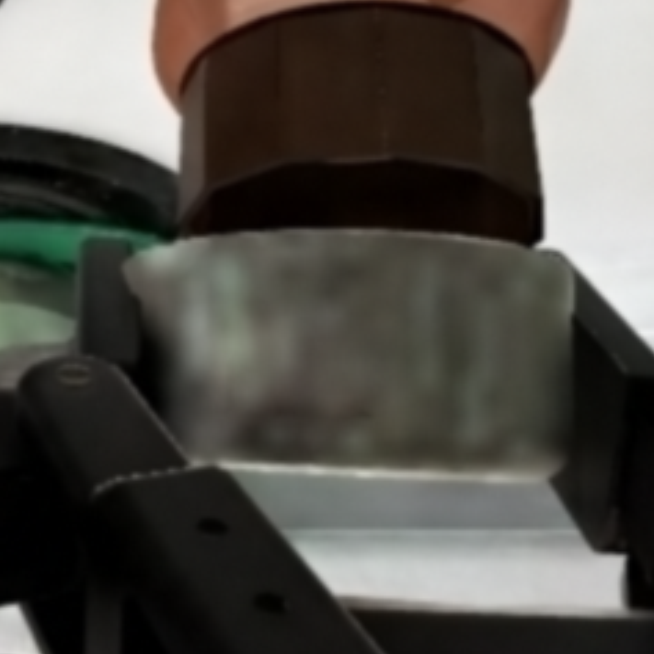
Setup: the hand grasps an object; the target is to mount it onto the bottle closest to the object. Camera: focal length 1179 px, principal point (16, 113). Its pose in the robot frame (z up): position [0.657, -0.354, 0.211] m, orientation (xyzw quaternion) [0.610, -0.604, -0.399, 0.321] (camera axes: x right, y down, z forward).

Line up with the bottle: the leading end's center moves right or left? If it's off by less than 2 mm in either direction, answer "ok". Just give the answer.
Right

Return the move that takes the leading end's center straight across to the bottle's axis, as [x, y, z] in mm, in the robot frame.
[-7.1, -4.3, 0.0]

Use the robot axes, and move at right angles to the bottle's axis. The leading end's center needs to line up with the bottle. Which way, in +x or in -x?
-x

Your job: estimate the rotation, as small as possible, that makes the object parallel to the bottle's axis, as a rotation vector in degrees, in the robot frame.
[-2, 11, 0]

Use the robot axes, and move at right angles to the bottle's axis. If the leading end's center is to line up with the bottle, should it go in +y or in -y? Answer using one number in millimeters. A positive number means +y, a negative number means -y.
-4.3

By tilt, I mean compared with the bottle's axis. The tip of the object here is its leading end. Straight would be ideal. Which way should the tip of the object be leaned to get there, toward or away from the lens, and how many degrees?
Away from the lens, 11.5°

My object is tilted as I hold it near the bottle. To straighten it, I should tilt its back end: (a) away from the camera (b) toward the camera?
b

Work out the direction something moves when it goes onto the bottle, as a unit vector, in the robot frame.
[0.00, 0.00, -1.00]

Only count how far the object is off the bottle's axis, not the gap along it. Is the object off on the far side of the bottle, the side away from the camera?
No

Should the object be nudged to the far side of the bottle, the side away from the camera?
Yes

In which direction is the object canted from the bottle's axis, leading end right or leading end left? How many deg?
0.5° right

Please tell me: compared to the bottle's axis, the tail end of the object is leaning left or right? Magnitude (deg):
0.5° left
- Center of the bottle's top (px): (357, 232)
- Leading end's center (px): (336, 272)
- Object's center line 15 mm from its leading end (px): (339, 394)
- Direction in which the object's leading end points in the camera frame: [0.05, -0.95, 0.30]
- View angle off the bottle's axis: 66.6°
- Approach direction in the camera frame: [0.10, -0.87, 0.47]
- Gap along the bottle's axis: 8.9 mm
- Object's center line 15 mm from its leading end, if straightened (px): (340, 389)
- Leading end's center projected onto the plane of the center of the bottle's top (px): (334, 208)
